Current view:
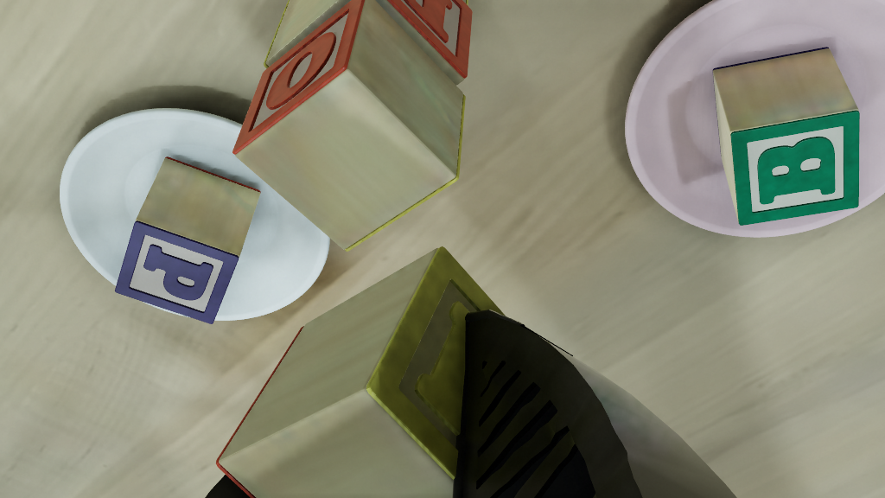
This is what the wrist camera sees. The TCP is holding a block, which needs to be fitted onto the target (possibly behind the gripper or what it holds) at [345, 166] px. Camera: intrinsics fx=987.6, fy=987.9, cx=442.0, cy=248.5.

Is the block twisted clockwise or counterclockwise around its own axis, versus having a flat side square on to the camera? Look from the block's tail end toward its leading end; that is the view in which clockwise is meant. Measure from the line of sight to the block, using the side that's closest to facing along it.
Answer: Clockwise

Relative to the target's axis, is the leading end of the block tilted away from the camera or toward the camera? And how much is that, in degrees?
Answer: Away, 2°

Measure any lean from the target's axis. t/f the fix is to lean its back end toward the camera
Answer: false

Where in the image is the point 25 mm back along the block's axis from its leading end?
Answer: [374, 481]

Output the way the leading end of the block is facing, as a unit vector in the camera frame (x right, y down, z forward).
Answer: [0.29, -0.57, 0.77]

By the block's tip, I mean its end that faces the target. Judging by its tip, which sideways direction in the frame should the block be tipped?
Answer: Left

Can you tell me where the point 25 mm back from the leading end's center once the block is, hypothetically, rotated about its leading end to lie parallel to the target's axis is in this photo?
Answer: [419, 497]

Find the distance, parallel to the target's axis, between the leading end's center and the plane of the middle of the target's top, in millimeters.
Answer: 44 mm

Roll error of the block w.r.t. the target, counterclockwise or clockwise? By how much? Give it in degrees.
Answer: Counterclockwise, 2°

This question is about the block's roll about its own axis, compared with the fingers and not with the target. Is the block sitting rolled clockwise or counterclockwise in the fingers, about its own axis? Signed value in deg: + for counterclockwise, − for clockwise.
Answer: 2

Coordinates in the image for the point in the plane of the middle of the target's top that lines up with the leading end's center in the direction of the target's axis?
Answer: [449, 178]

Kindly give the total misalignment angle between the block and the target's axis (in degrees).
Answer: 14°
